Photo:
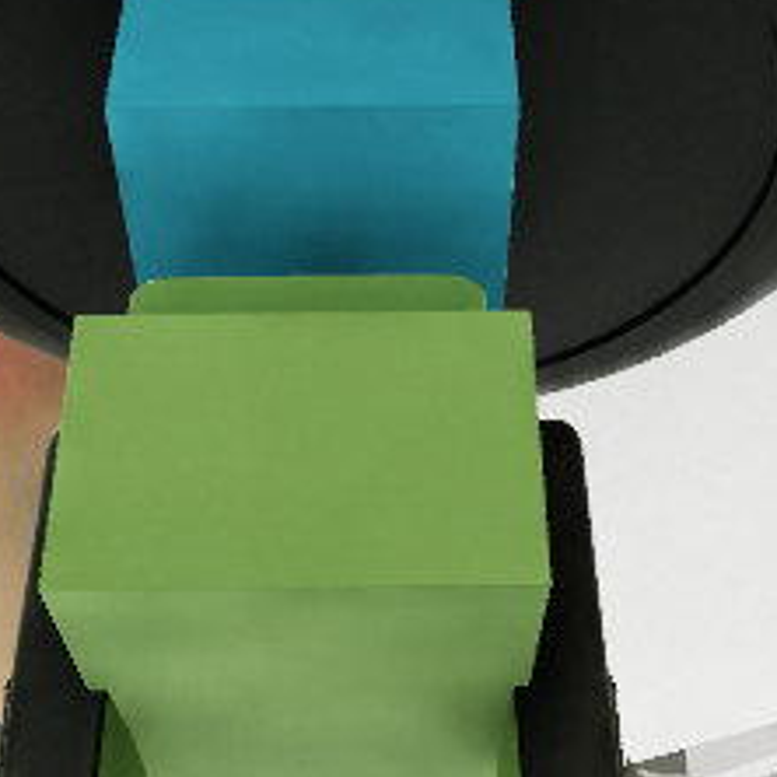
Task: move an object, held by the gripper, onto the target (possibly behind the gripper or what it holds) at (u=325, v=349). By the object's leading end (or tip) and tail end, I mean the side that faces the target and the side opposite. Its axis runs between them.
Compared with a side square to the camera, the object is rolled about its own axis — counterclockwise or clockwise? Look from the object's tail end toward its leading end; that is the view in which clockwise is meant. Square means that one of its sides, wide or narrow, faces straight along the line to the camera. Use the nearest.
counterclockwise
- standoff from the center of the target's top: 9 mm
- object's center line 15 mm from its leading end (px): [317, 617]
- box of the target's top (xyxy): [100, 103, 522, 528]
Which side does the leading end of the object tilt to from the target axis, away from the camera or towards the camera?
towards
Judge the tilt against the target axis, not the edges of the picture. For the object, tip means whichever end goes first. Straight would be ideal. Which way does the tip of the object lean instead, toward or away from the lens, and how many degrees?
Toward the lens, 7°
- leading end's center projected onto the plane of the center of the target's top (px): [323, 360]
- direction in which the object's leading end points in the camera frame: [-0.01, -0.77, 0.64]
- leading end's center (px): [321, 443]
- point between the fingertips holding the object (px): [319, 458]
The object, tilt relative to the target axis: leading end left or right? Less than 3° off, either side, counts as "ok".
ok
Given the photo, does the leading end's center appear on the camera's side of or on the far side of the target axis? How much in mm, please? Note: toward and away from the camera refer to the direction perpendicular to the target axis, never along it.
2 mm to the far side
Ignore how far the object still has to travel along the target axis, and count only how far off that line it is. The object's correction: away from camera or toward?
Toward the camera.
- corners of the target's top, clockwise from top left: [100, 107], [522, 103], [490, 525], [182, 528]
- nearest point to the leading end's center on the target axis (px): [323, 431]
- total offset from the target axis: 2 mm
